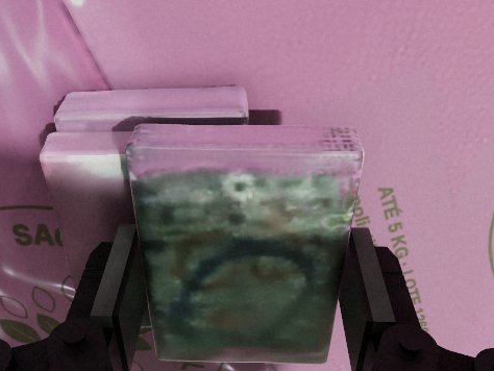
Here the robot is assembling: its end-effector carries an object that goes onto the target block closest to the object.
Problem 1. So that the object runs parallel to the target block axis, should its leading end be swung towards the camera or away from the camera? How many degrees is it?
Away, 1°

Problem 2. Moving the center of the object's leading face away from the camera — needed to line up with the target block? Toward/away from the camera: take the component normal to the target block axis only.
Yes

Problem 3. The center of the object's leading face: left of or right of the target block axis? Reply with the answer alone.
Right

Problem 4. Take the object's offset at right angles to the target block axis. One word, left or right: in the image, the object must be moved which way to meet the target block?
left

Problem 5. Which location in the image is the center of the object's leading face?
[243, 243]

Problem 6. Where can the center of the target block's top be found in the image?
[161, 252]

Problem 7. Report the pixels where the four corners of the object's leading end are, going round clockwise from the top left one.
[133, 120], [356, 122], [323, 333], [161, 329]

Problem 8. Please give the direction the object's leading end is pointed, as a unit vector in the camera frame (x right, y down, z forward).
[0.03, -0.62, 0.79]

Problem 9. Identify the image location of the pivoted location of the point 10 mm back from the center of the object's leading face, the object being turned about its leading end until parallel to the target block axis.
[245, 266]

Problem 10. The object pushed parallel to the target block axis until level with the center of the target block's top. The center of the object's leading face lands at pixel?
[242, 235]
